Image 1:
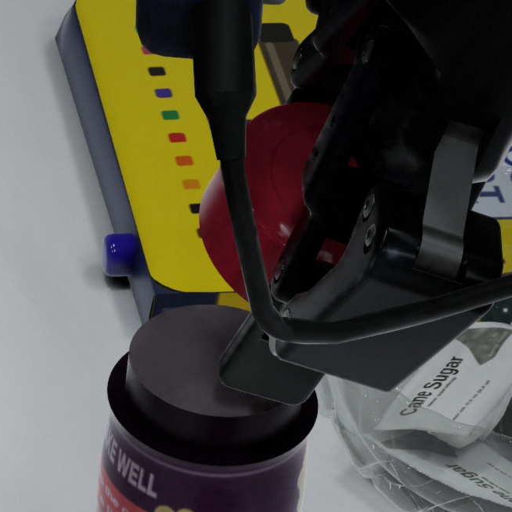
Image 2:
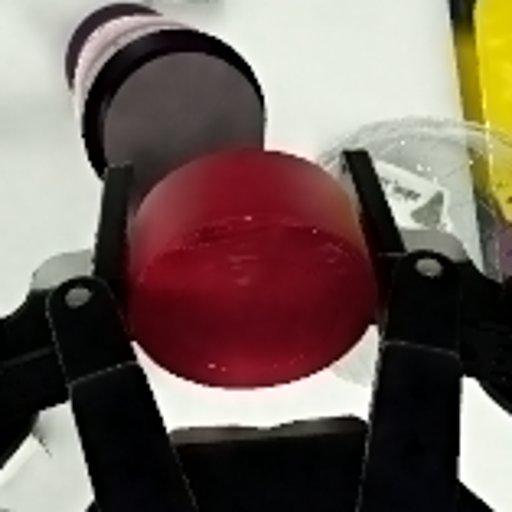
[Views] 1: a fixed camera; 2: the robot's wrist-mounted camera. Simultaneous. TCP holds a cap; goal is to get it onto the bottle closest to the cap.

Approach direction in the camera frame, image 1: [-0.07, 0.75, 0.66]

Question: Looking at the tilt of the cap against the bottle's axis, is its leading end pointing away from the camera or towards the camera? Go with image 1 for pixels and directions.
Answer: Away

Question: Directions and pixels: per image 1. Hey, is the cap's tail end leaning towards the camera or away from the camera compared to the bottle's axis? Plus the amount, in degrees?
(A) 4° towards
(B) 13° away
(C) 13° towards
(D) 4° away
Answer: C
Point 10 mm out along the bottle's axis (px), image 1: (222, 326)
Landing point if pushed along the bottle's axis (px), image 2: (206, 191)

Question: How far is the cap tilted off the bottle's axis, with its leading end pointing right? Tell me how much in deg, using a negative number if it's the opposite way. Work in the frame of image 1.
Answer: -17

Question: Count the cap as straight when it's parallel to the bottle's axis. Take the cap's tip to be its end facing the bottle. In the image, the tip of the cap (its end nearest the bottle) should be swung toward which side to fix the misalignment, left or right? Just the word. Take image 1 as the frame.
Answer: right
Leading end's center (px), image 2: (244, 243)
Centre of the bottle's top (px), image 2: (187, 138)
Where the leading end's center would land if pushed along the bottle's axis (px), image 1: (281, 356)
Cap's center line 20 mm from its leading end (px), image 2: (253, 311)
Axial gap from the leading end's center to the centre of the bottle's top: 34 mm
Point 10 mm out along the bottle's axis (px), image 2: (196, 149)
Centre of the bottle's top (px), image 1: (217, 359)

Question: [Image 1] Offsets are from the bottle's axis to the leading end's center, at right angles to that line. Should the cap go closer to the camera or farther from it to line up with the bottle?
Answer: Closer

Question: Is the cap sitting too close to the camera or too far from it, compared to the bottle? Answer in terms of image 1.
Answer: Too far
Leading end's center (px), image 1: (299, 242)
